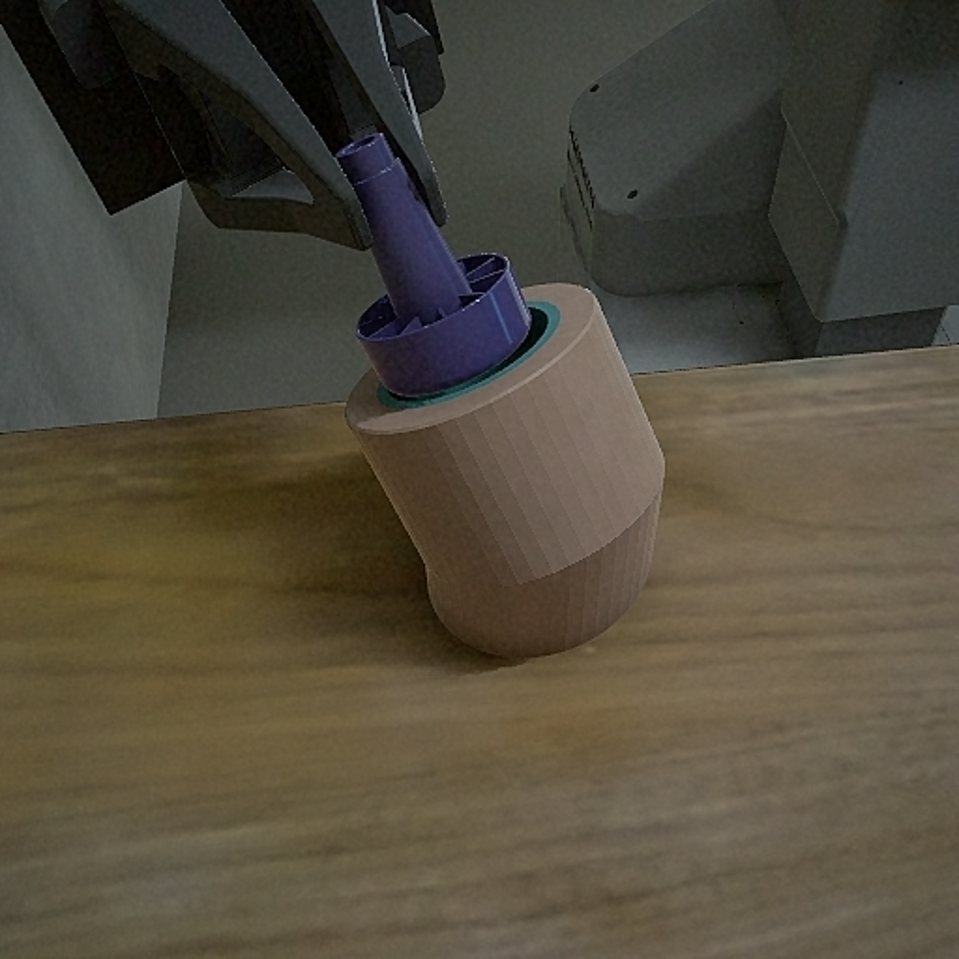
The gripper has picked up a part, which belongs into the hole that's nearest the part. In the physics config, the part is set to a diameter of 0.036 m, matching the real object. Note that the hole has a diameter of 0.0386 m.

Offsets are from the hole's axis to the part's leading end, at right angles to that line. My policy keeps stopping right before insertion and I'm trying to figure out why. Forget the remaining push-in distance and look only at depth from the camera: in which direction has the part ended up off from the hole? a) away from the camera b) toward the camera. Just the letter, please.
b

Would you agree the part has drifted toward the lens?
Yes

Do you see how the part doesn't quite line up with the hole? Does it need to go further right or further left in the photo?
It needs to go further right.

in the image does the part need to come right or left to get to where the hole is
right

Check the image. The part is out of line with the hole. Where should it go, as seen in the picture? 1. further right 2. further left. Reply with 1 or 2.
1
